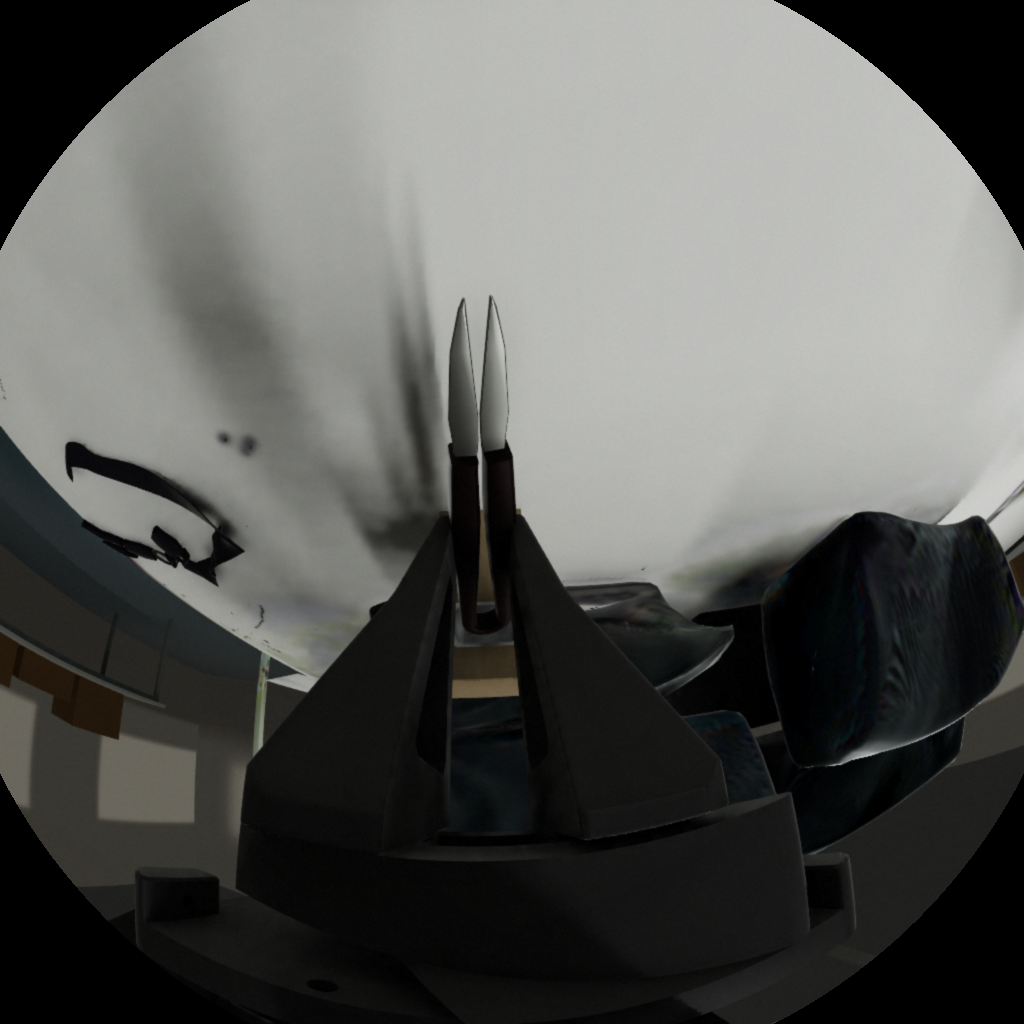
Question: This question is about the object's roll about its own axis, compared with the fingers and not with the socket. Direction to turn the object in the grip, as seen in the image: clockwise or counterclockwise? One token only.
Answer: clockwise

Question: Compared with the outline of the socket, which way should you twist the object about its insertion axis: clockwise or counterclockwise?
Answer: Twist it clockwise.

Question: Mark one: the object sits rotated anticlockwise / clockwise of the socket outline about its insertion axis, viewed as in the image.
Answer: anticlockwise

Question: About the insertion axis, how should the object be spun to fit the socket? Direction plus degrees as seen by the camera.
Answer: CW 9°

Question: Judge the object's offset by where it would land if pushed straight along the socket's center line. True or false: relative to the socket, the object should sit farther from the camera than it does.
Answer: True

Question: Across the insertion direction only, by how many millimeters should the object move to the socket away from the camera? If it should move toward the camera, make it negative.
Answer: +2.4 mm

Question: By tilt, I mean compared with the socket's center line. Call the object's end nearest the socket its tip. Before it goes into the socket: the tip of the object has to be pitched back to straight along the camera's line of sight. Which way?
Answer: Away from the lens

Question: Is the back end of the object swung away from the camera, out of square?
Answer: Yes
